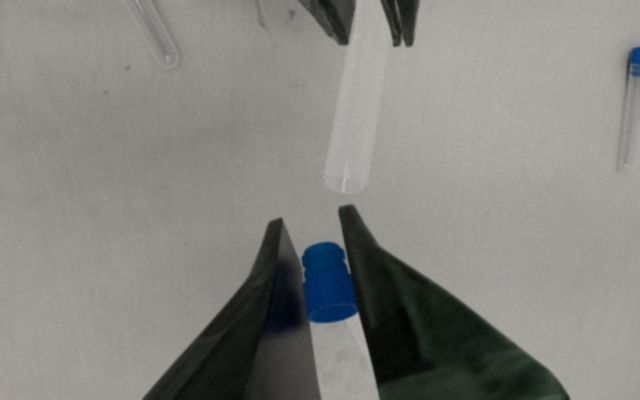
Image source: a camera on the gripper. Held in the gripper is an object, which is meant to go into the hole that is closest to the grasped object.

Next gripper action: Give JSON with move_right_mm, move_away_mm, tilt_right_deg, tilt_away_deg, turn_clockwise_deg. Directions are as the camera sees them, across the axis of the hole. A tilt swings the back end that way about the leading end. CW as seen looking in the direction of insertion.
{"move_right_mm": 2.9, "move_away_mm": 1.5, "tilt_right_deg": -19, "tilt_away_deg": 13, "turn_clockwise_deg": 0}
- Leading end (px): (321, 250)
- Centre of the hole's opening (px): (344, 185)
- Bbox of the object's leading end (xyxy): [300, 240, 343, 260]
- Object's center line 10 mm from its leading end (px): (328, 287)
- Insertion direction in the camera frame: [0.17, -0.93, 0.32]
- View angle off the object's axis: 65°
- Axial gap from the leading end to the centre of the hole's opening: 19 mm
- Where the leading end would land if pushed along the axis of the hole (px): (334, 181)
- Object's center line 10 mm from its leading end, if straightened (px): (315, 289)
